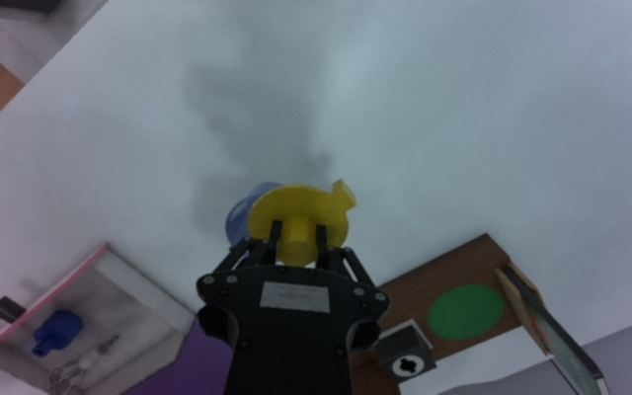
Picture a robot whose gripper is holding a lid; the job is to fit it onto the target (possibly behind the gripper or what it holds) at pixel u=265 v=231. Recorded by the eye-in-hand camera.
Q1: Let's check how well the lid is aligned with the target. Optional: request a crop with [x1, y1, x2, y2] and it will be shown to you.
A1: [200, 40, 450, 290]
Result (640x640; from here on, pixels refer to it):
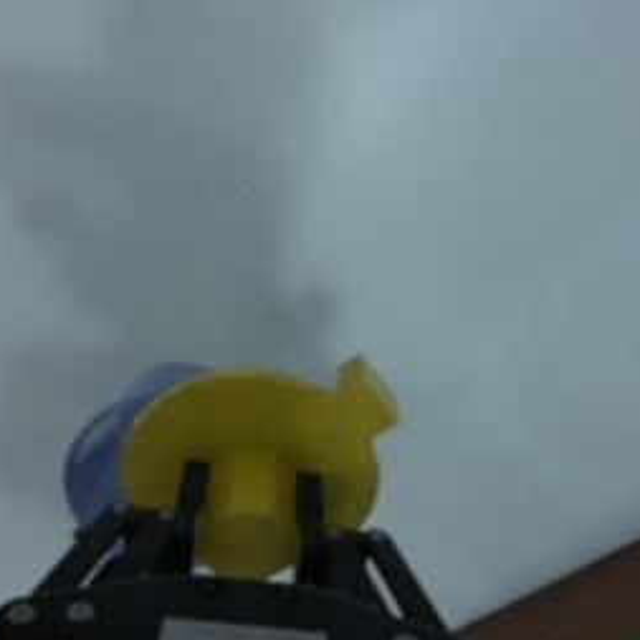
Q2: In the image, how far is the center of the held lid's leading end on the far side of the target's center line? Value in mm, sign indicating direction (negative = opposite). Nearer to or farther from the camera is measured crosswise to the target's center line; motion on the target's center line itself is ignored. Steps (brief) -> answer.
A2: Leading end at (253, 453), target at (167, 488)
Gap along the axis ≈ 28.5 mm
Pushed straight on, it lands at (255, 408)
Its miss has a component of 91.3 px towards the camera
Scale that way ≈ 2.72 px/mm
Offset = 91.3 / 2.72 = 33.6 mm
Final answer: -33.6
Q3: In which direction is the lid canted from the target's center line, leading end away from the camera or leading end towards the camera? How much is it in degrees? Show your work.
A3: If it were straight, the lid would be seen about 30° from end-on
It's seen about 40° from end-on
Its back end leans 40 - 30 = 10° away from the camera, so its leading end points towards the camera
Final answer: 10° towards
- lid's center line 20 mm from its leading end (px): (249, 503)
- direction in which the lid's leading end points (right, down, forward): [0.01, -0.59, 0.81]
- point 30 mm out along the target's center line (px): (154, 542)
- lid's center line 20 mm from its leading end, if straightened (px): (251, 492)
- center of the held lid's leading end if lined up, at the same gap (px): (155, 539)
